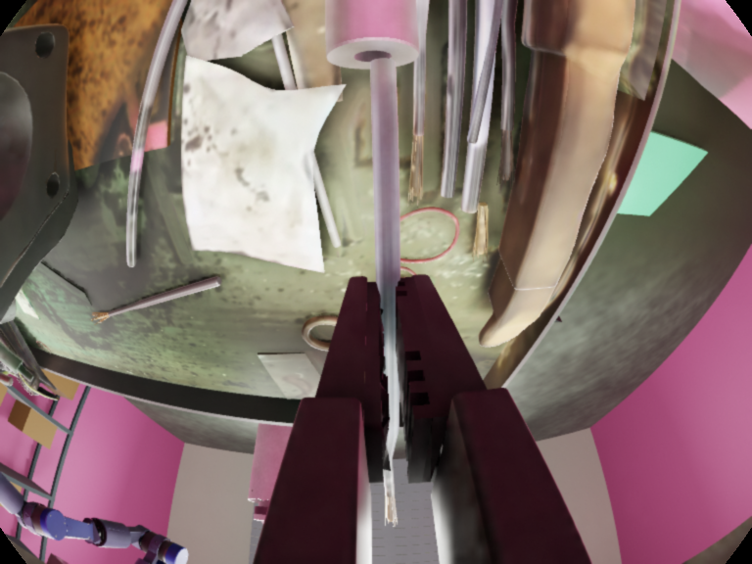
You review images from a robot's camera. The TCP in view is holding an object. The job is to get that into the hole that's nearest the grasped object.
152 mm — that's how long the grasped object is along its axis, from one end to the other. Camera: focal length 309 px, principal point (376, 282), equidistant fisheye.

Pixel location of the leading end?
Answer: (382, 62)

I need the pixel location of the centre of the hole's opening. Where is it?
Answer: (372, 56)

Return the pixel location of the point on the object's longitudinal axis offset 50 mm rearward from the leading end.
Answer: (390, 307)

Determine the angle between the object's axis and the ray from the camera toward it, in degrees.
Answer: 70°

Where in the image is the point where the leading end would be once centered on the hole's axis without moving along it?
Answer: (373, 64)

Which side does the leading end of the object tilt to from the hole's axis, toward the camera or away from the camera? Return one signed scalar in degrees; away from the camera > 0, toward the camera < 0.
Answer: +1

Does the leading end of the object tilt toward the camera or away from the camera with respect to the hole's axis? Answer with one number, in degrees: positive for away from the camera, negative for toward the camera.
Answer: +1

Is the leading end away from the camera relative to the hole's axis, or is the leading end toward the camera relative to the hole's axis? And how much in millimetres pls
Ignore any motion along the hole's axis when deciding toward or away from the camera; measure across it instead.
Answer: Toward, 2 mm

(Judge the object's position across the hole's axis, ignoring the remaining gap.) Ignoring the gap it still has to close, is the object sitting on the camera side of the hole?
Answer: Yes
